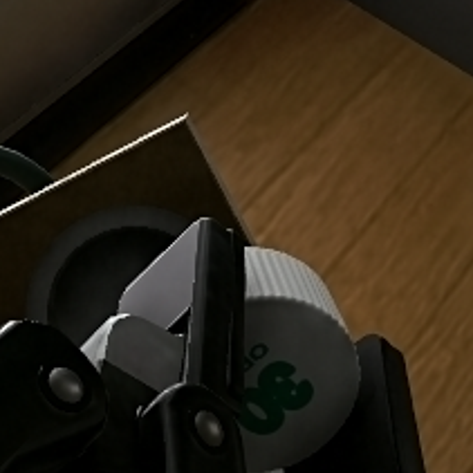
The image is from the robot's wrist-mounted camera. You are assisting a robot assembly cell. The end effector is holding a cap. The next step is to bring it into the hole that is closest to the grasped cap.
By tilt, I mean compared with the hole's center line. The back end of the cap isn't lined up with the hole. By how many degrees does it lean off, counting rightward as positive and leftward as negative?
+8.5°
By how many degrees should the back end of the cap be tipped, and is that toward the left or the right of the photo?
8.5°, toward the left.
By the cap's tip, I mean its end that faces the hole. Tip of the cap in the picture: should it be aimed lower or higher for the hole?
lower
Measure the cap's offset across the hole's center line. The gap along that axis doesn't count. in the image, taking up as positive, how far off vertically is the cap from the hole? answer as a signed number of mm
+4.0 mm
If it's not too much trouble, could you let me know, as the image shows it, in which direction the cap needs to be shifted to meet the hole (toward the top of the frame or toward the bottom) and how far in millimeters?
Toward the bottom of the frame, 4.0 mm
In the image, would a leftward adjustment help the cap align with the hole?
Yes
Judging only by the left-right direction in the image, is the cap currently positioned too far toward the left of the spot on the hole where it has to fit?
No
